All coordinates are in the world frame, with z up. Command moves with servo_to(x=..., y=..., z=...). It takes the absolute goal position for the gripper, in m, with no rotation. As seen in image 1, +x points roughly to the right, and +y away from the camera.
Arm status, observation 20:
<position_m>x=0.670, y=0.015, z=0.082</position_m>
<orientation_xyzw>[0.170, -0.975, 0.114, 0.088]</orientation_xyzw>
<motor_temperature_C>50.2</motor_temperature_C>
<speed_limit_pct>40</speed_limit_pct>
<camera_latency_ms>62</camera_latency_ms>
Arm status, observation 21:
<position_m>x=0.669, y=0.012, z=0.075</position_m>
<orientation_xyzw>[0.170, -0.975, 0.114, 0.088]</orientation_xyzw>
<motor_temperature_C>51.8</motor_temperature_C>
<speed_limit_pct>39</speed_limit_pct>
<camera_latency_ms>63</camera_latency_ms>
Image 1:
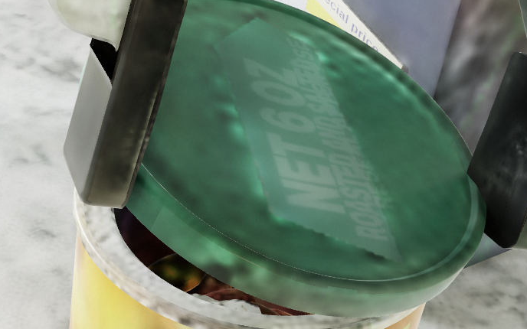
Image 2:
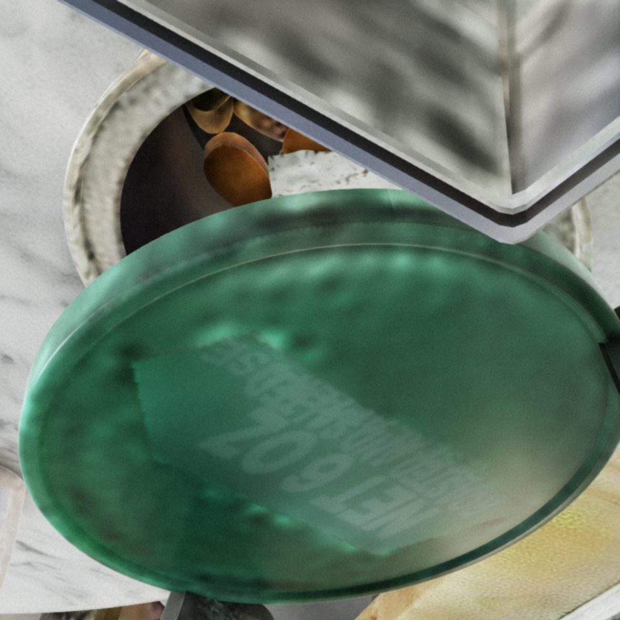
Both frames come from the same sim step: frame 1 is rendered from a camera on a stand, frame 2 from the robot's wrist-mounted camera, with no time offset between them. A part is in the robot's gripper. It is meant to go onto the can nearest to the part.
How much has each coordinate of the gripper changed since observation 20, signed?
x=-0.001, y=-0.003, z=-0.007

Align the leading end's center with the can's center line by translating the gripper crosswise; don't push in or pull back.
servo_to(x=0.668, y=0.023, z=0.075)

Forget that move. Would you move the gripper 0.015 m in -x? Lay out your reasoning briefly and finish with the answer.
Now at x=0.669, y=0.012, z=0.075
Move by x=-0.015, y=0.000, z=0.000
x: 0.669 - 0.015 = 0.654
y: 0.012 + 0.000 = 0.012
z: 0.075 + 0.000 = 0.075
Answer: servo_to(x=0.654, y=0.012, z=0.075)
